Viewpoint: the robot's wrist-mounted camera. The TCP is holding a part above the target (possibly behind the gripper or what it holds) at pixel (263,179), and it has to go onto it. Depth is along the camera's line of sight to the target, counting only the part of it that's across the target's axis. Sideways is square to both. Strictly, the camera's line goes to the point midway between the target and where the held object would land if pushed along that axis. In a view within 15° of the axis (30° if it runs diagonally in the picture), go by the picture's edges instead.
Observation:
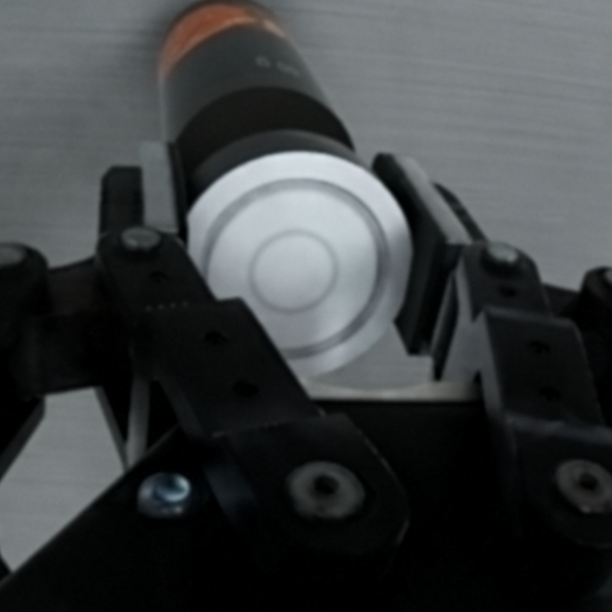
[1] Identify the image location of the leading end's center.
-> [281, 242]

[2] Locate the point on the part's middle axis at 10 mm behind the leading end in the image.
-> [291, 266]

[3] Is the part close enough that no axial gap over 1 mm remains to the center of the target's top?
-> no

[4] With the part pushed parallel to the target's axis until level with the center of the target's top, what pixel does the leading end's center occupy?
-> [259, 168]

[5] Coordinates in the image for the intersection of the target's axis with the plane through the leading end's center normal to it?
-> [285, 254]

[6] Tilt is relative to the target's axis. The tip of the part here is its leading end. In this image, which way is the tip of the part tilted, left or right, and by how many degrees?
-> Left, 3 degrees

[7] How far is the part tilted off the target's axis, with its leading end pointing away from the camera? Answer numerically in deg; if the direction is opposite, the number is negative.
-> 5

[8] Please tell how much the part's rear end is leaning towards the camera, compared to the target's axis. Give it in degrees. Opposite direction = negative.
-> 5

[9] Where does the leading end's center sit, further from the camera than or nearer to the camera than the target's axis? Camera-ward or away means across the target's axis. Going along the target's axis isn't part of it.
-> nearer

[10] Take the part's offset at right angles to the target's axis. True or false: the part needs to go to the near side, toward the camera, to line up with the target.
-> False
